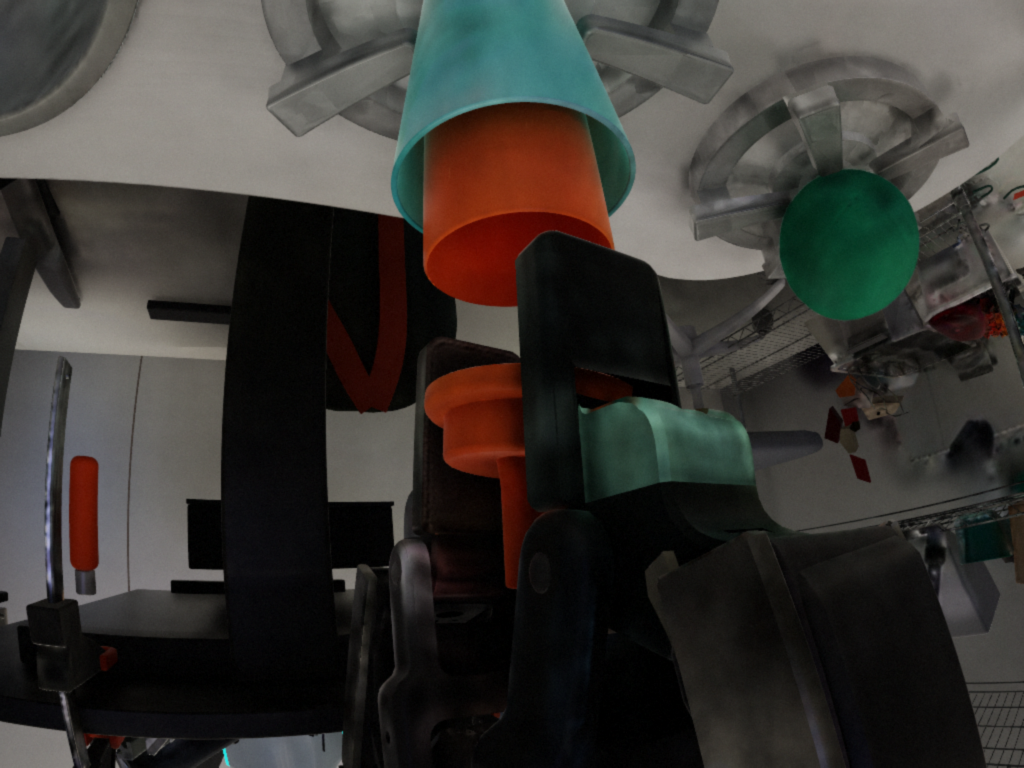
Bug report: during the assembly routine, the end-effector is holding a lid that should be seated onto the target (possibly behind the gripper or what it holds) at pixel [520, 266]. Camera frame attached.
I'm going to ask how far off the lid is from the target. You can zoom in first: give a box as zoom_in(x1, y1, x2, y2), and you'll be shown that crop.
zoom_in(220, 90, 760, 630)
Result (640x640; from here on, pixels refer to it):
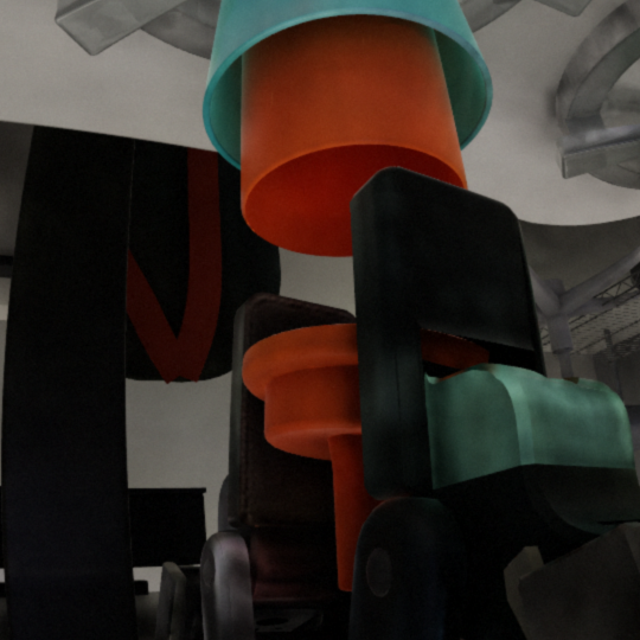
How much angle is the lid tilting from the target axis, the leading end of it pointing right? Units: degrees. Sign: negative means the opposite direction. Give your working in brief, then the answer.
Leading end at [371, 370]
20 mm back along its center line: [365, 515]
If it were straight, that would be at [387, 515]
The difference has a component of 21.3 px left
At about 7.59 px/mm, that's 21.3 / 7.59 = 2.8 mm
Its back end leans asin(2.8 / 20) = 8° that way, so its leading end points right
=> +8
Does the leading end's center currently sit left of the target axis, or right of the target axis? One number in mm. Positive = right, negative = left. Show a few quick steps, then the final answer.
Leading end at [371, 370], target at [355, 209]
Gap along the axis ≈ 26.0 mm
Pushed straight on, it lands at [353, 208]
Its miss has a component of 1.8 px left
Scale that way ≈ 6.49 px/mm
Offset = 1.8 / 6.49 = 0.3 mm
=> -0.3
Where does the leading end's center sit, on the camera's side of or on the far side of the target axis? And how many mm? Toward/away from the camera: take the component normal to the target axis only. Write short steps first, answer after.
Leading end at [371, 370], target at [355, 209]
Gap along the axis ≈ 26.0 mm
Pushed straight on, it lands at [353, 208]
Its miss has a component of 1.1 px towards the camera
Scale that way ≈ 3.26 px/mm
Offset = 1.1 / 3.26 = 0.3 mm
=> 0.3 mm to the camera's side
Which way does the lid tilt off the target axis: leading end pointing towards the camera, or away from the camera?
away
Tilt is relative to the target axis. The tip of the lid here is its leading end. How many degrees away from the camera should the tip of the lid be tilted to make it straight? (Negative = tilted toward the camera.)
-2°
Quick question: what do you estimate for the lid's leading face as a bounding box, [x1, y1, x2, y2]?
[243, 322, 500, 402]
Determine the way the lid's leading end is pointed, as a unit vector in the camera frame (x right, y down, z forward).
[0.05, -0.94, 0.33]
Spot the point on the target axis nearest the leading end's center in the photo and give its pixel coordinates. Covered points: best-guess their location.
[373, 371]
